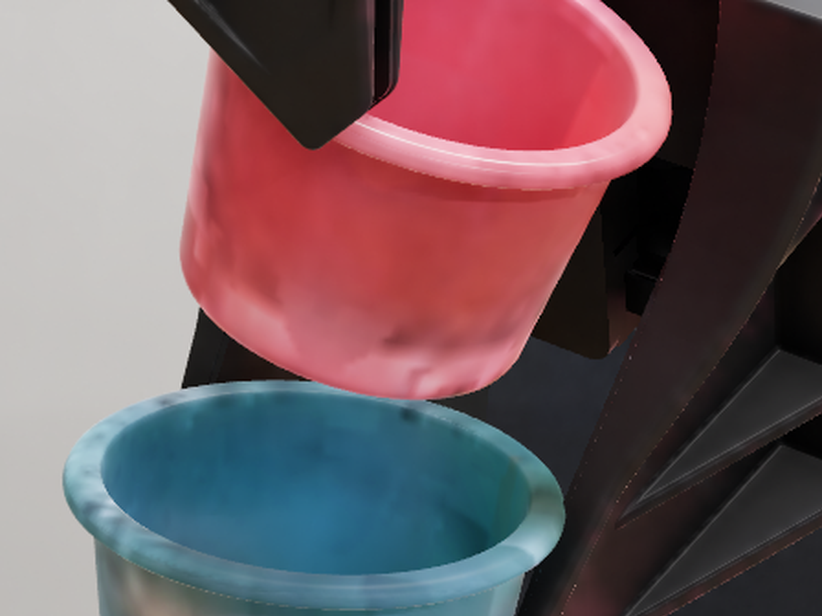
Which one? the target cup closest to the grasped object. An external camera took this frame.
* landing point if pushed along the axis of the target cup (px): (333, 476)
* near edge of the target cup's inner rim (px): (307, 572)
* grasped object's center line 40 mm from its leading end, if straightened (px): (374, 41)
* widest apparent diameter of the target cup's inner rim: 428 px
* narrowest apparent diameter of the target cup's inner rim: 180 px
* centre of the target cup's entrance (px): (316, 477)
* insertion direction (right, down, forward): [-0.11, 0.91, 0.40]

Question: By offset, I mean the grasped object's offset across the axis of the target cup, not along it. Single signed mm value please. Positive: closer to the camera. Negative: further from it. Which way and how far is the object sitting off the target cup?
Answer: -1.1

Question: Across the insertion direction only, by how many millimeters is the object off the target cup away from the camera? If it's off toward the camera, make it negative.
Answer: +1.1 mm
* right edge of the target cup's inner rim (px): (530, 497)
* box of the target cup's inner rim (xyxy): [102, 390, 528, 574]

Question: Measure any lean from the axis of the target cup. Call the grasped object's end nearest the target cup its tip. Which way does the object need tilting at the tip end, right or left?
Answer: Right

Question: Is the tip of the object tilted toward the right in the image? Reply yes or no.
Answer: no
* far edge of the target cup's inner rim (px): (324, 392)

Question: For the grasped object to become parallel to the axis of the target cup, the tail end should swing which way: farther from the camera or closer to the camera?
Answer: farther

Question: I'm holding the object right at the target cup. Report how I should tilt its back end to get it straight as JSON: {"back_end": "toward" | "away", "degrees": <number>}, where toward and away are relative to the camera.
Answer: {"back_end": "away", "degrees": 10}
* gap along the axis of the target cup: 29.4 mm
